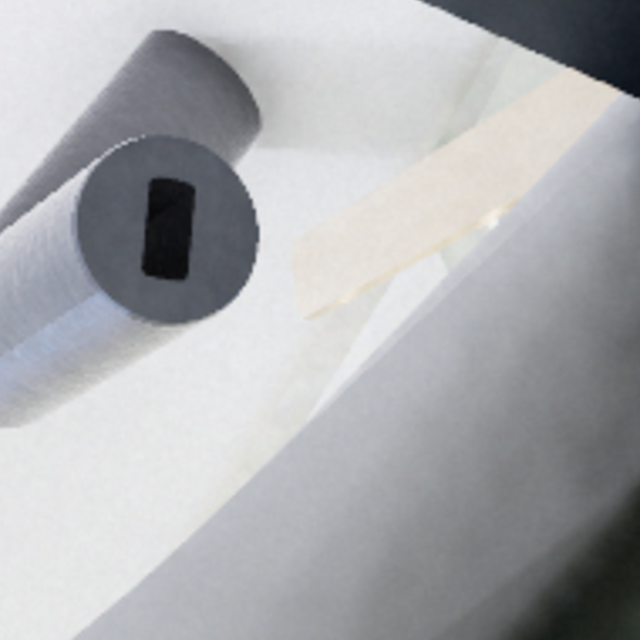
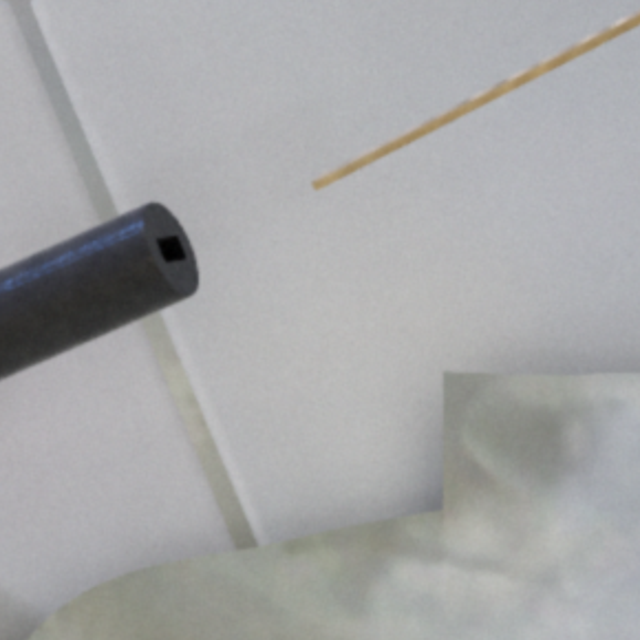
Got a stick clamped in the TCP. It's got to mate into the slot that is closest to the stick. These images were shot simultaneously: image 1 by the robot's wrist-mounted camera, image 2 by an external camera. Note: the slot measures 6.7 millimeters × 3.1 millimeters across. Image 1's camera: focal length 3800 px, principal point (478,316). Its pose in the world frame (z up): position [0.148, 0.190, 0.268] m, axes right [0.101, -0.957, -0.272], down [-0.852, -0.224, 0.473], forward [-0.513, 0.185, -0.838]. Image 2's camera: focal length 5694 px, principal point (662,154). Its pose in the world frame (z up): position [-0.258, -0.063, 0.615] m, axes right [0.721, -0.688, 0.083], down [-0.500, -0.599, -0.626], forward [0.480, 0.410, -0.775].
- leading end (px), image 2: (317,182)
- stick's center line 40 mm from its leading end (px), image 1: (555,131)
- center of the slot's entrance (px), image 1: (168,229)
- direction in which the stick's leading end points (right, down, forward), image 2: [-0.84, 0.42, 0.34]
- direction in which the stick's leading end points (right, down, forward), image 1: [-0.35, 0.17, 0.92]
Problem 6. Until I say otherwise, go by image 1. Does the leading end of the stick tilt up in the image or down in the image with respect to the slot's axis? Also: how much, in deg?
up, 1.8 deg
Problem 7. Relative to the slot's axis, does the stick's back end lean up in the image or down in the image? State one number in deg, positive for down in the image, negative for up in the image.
1.8
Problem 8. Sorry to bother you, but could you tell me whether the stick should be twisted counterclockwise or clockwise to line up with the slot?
Clockwise
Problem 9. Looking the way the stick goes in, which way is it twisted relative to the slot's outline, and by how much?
Counterclockwise, 12.5°
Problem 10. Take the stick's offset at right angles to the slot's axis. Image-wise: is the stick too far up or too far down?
Too far down
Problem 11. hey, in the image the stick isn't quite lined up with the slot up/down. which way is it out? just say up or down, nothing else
down
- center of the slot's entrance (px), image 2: (171,249)
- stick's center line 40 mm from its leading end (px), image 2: (599,38)
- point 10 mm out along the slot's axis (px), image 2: (241,218)
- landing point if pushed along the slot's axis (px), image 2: (145,259)
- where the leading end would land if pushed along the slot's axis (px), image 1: (168,359)
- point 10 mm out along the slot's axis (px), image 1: (220,193)
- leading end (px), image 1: (303,280)
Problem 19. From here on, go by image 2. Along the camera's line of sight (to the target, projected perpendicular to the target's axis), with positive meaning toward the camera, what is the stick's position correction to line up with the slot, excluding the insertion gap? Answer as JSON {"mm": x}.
{"mm": -8.5}
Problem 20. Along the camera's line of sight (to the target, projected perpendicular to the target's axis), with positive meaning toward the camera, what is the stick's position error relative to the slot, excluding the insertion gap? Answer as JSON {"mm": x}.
{"mm": 8.5}
